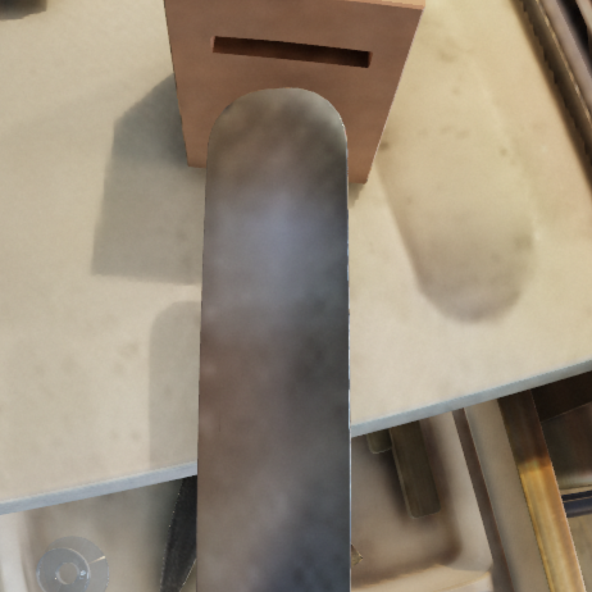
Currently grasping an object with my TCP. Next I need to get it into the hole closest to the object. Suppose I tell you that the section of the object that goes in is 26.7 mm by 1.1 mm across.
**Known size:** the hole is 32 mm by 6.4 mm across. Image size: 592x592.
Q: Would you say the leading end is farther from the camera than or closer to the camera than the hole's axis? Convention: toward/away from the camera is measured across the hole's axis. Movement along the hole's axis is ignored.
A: Closer
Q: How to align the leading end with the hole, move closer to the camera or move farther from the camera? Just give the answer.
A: Farther
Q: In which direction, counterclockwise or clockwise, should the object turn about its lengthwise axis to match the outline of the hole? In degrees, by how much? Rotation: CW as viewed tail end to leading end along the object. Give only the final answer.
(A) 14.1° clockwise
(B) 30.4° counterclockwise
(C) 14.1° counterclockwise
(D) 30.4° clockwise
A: A
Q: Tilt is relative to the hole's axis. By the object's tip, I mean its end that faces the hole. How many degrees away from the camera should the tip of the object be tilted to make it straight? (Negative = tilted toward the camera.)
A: 7.7°
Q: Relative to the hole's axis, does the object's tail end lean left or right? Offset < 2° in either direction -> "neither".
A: Right
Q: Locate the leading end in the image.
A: (275, 89)
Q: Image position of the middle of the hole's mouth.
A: (291, 51)
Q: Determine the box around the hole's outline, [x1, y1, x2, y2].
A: [210, 35, 373, 68]
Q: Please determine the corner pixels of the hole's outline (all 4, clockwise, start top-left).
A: (210, 35), (373, 51), (369, 68), (211, 52)
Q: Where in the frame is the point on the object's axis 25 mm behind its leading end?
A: (275, 217)
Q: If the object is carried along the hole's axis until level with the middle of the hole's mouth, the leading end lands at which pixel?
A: (280, 43)
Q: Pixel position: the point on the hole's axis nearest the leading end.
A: (286, 96)
